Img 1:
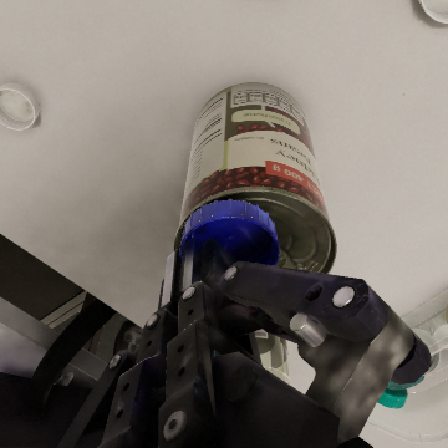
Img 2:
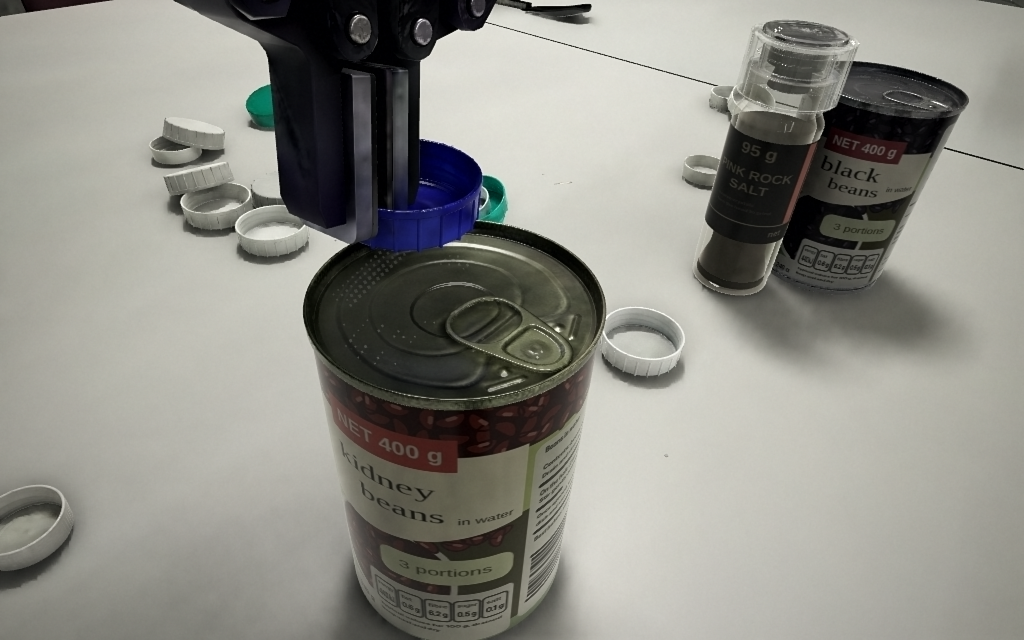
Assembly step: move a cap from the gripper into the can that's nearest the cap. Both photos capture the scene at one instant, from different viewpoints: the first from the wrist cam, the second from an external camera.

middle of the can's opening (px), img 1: [254, 255]
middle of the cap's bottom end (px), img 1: [229, 234]
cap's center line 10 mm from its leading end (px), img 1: [229, 251]
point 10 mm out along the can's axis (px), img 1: [254, 270]
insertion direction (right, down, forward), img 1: [0.06, -0.64, 0.76]
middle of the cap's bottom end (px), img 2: [404, 211]
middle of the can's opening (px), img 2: [457, 293]
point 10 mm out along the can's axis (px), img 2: [457, 259]
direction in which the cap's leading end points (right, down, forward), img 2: [-0.09, 0.76, 0.64]
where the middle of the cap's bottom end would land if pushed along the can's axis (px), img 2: [407, 247]
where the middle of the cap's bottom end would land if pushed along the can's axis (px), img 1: [229, 217]

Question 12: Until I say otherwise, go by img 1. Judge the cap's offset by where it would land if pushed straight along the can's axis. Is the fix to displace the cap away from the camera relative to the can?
Yes

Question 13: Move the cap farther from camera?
Yes

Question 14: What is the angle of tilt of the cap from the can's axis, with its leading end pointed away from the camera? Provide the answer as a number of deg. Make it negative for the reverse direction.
-2

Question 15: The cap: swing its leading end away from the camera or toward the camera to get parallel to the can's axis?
away

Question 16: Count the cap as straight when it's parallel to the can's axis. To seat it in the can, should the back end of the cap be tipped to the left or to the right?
left

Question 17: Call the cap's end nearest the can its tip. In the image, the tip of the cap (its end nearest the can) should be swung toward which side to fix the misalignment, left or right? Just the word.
right

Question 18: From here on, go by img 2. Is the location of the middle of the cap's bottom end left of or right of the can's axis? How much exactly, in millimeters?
left, 12.7 mm

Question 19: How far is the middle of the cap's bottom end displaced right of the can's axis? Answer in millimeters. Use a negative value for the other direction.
-12.7
